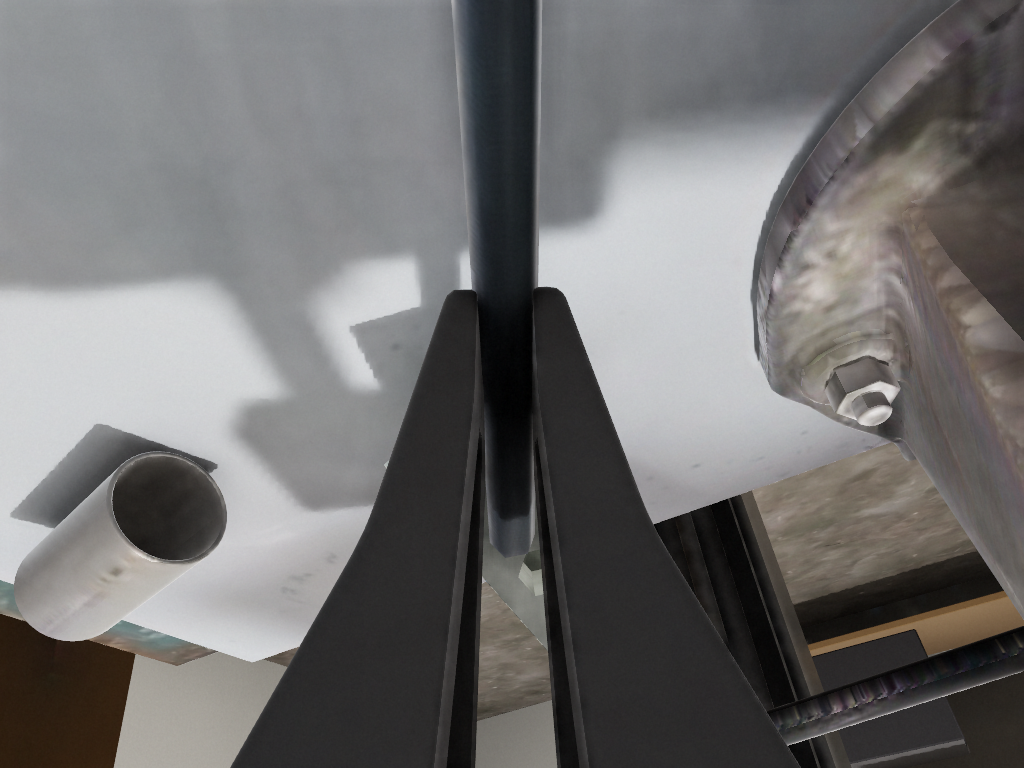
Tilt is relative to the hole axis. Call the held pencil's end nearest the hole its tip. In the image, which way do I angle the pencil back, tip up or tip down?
Tip up

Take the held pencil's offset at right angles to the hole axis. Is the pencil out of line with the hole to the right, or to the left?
left

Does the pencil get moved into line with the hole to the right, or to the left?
right

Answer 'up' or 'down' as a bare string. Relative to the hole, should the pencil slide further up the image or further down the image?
down

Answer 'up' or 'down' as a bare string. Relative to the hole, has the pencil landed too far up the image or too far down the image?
up

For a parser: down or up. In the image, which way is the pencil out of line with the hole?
up
